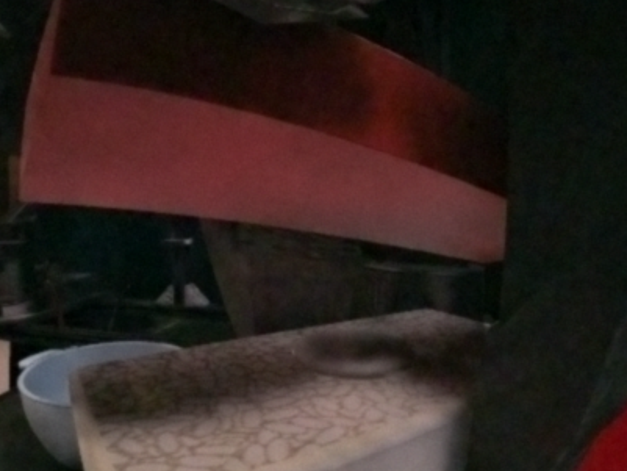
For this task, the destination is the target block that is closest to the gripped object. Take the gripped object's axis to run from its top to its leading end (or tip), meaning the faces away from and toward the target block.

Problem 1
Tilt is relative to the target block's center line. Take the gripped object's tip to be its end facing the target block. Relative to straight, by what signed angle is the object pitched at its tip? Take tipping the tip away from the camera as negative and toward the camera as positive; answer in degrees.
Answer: +17°
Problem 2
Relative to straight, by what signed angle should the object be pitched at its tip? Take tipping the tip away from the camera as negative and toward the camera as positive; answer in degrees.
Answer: -17°
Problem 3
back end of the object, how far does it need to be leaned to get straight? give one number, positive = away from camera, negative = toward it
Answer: -17°
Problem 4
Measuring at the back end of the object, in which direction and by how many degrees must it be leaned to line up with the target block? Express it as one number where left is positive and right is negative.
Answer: -4°
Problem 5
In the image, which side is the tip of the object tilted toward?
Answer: Right
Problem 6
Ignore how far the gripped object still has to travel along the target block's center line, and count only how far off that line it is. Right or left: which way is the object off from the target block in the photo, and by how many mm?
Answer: Right, 2.8 mm
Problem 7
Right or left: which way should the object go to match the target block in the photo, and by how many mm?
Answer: Left, 2.8 mm
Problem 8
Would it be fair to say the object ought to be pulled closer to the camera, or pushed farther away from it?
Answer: pushed
